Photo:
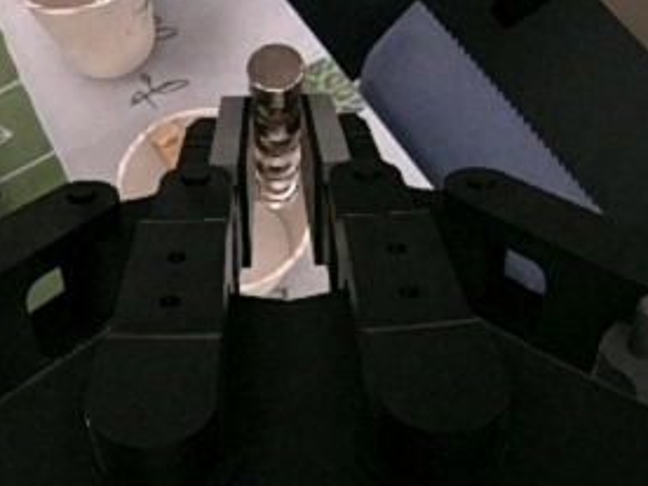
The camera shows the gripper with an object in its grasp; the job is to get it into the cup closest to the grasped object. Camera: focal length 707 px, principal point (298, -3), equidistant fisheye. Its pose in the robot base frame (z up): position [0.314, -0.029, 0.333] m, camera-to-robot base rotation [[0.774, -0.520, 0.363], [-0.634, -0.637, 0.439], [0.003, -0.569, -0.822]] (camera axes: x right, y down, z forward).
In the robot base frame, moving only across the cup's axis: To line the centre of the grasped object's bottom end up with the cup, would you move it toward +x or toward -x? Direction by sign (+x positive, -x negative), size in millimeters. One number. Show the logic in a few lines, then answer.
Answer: Move to the right ≈ -20.9 mm, along [0.90, -0.43, 0.00]
Move further from the camera ≈ 23.2 mm, along [0.43, 0.90, 0.00]
x: -20.9 × 0.9 + 23.2 × 0.43 = -8.8 mm
So: -8.8

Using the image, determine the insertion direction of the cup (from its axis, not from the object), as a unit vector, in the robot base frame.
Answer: [0.00, 0.00, -1.00]

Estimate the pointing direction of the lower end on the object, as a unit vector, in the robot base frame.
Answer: [-0.03, 0.00, -1.00]

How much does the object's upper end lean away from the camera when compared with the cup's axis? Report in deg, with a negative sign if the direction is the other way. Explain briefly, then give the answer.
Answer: If it were straight, the object would be seen about 18° from end-on
It's seen about 19° from end-on
Its upper end leans 19 - 18 = 1° further from the camera, so its lower end points nearer to the camera
So: 1

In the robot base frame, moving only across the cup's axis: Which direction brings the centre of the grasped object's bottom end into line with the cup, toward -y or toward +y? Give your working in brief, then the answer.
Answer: Move to the right ≈ -20.9 mm, along [0.90, -0.43, 0.00]
Move further from the camera ≈ 23.2 mm, along [0.43, 0.90, 0.00]
y: -20.9 × -0.43 + 23.2 × 0.9 = 29.9 mm
So: +y

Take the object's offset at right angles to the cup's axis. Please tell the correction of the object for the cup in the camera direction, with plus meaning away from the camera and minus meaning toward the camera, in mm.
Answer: +23.2 mm

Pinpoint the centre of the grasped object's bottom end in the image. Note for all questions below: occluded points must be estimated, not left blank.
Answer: (277, 200)

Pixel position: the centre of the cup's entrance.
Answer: (211, 198)

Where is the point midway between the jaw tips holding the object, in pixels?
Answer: (277, 147)

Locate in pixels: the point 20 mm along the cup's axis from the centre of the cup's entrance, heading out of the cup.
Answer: (205, 179)

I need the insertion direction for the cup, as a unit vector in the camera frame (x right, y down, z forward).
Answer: [0.00, 0.57, 0.82]

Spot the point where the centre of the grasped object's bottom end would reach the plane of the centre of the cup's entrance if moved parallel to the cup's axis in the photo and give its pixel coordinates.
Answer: (280, 244)

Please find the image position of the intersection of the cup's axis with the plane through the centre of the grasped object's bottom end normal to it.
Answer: (194, 145)
